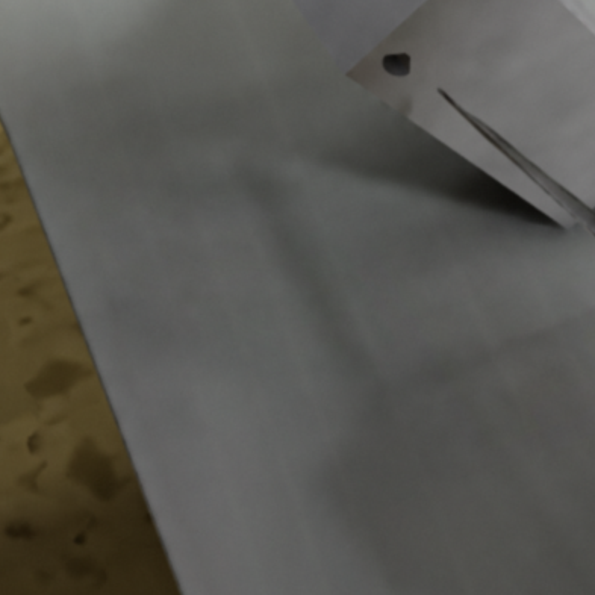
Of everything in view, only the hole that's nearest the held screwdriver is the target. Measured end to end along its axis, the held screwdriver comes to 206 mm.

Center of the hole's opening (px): (398, 63)
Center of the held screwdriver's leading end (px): (441, 92)
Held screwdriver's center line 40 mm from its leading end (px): (575, 210)
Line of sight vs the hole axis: 54°
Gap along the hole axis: 8.7 mm
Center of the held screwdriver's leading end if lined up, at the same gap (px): (423, 99)
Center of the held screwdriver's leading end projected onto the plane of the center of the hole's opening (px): (415, 57)

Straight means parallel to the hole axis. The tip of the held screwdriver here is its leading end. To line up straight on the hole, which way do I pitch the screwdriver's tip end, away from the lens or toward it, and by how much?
Toward the lens, 15°

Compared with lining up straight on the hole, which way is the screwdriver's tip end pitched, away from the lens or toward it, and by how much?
Away from the lens, 15°

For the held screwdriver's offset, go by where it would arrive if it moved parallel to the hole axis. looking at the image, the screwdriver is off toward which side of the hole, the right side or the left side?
the right side

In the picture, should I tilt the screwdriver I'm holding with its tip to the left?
No

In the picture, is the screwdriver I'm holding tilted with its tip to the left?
Yes

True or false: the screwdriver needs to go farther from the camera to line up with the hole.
False

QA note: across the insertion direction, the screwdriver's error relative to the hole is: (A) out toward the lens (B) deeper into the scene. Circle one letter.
B
